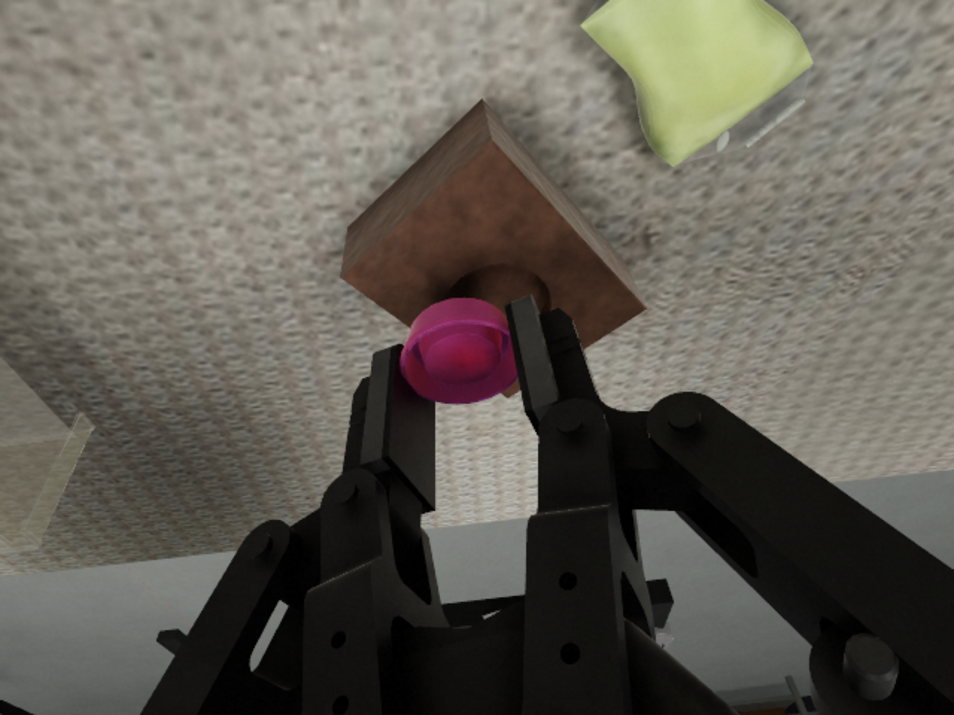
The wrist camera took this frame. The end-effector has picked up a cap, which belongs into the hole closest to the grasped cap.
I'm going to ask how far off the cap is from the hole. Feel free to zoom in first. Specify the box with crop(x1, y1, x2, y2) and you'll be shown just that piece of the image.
crop(220, 90, 610, 480)
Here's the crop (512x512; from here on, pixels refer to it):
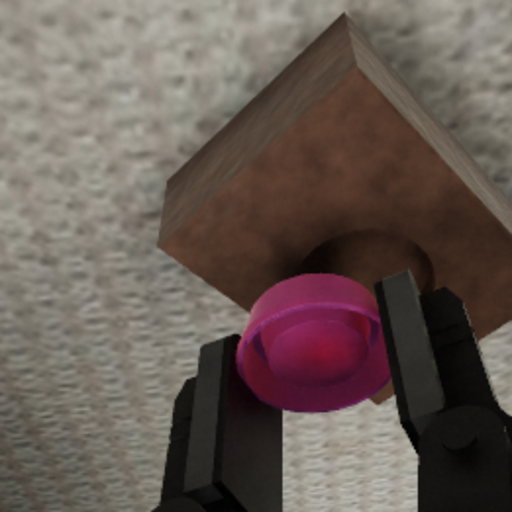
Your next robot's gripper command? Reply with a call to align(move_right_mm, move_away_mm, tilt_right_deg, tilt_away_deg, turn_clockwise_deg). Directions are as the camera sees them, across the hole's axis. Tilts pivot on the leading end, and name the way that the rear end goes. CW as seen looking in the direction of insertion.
align(11.1, 13.9, -1, -4, 0)
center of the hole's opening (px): (364, 289)
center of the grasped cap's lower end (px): (314, 321)
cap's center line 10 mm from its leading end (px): (319, 360)
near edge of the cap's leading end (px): (305, 271)
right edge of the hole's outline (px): (435, 279)
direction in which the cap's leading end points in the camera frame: [-0.11, -0.73, 0.67]
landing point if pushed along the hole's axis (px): (307, 246)
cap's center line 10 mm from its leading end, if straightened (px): (317, 358)
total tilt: 3.8°
